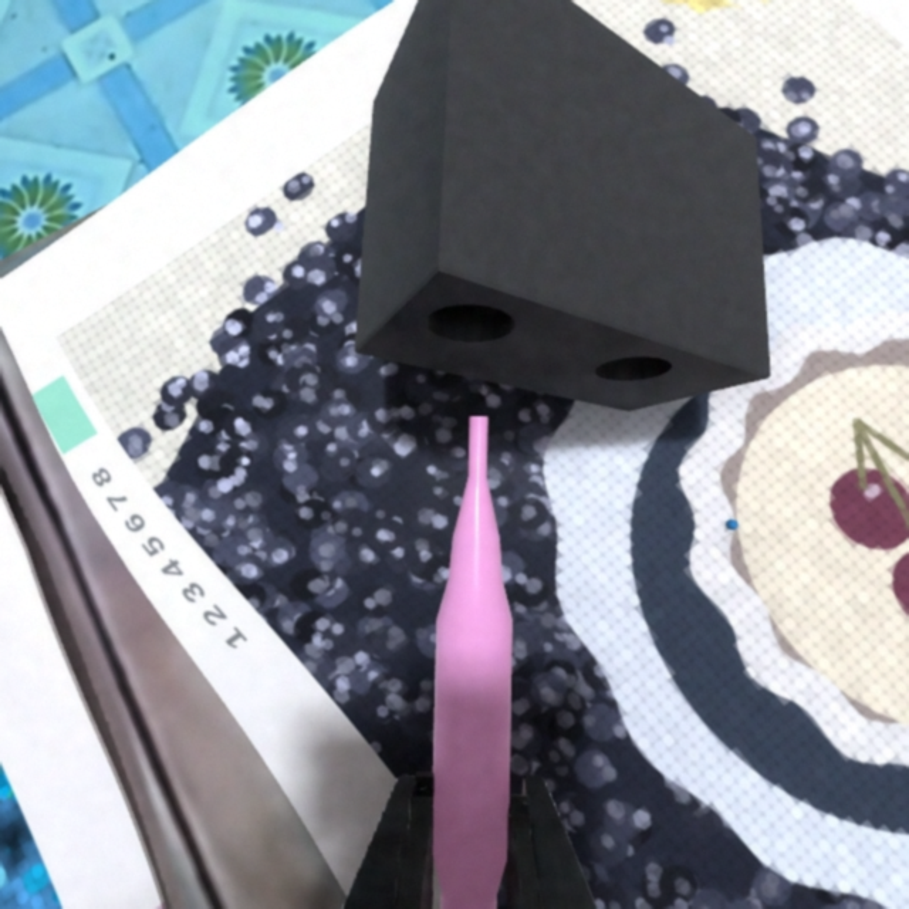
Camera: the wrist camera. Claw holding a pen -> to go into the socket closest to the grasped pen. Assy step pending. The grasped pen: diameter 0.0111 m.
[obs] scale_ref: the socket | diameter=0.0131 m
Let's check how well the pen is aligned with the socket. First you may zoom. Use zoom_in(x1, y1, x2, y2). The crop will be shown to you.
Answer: zoom_in(290, 300, 740, 750)
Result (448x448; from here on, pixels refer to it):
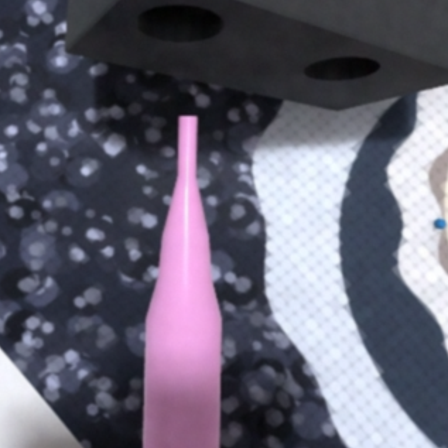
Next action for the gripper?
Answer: Swing the pen's tail end 6° toward the camera, pivoting on its leading end. Move the pen 1.7 mm left and 3.1 mm toward the camera. Then guide it straight in.
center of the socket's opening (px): (179, 25)
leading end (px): (188, 117)
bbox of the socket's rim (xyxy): [135, 4, 223, 42]
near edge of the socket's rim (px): (179, 4)
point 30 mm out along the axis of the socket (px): (172, 228)
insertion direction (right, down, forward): [0.04, -0.99, 0.15]
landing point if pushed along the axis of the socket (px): (190, 33)
